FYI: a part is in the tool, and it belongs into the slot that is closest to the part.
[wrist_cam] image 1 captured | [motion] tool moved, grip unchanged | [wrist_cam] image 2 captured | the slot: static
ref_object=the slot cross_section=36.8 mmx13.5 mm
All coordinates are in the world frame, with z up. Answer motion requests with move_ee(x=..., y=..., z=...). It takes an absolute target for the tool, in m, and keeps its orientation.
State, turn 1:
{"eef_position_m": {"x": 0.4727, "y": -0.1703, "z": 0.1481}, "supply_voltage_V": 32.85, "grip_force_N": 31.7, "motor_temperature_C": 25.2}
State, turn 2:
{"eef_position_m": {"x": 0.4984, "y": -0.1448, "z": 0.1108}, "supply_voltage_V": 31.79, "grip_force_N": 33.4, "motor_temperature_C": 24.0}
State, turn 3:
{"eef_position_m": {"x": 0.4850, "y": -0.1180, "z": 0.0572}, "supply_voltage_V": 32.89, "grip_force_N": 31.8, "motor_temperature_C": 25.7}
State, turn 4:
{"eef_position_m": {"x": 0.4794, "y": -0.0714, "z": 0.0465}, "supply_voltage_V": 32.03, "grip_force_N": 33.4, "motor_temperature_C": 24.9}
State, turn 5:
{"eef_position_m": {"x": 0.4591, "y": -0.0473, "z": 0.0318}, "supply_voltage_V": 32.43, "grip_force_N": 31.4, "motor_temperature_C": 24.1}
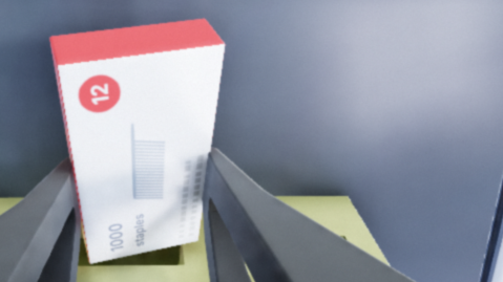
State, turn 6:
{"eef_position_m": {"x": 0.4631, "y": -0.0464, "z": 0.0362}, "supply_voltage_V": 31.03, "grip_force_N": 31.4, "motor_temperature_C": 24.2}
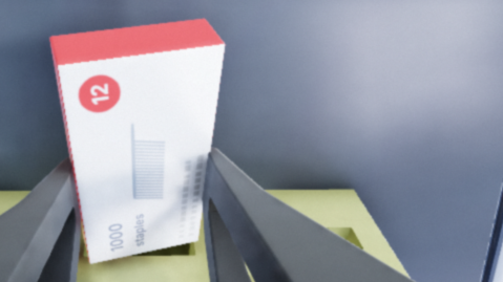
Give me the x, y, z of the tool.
{"x": 0.4631, "y": -0.0464, "z": 0.0362}
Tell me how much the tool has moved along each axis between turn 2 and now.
{"x": -0.0353, "y": 0.0984, "z": -0.0746}
